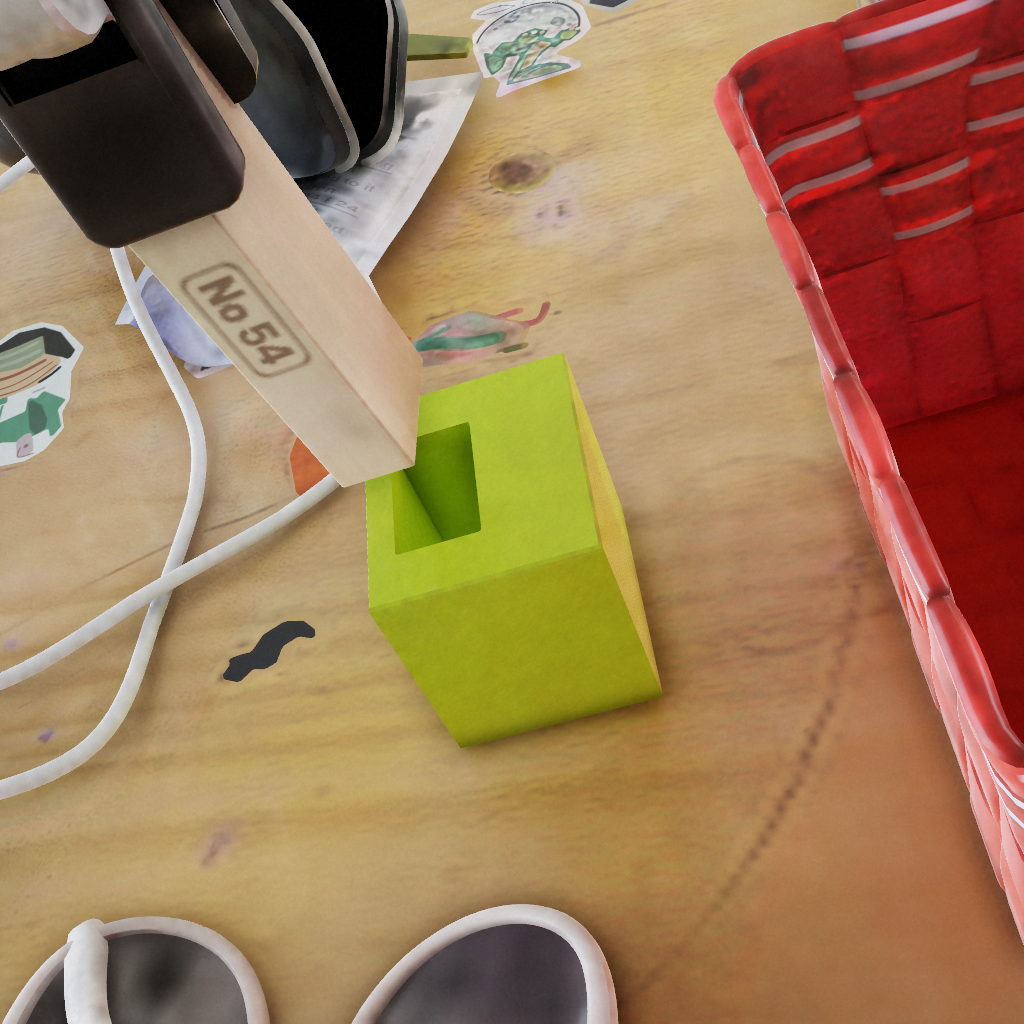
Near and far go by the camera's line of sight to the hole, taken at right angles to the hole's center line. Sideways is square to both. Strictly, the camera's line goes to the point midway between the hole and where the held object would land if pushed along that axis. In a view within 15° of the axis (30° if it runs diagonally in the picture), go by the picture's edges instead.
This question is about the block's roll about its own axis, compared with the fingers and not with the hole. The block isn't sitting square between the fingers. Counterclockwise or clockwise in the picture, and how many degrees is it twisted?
Clockwise, 7°

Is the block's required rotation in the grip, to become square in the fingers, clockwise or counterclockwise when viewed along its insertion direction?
Counterclockwise

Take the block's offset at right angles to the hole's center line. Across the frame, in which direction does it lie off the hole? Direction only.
left

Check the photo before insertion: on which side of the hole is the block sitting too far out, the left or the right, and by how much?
The left, 2.2 mm

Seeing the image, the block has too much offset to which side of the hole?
The left

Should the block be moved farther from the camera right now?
No

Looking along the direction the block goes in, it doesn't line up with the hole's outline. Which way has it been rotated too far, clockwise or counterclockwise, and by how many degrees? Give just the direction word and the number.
clockwise 7

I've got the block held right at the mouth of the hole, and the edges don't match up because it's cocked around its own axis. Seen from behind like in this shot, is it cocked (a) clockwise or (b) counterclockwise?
a

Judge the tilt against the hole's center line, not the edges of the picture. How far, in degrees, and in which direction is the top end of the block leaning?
8° to the left

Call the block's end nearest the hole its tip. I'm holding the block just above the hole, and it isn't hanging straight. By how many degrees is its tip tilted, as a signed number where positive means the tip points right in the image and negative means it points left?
8°
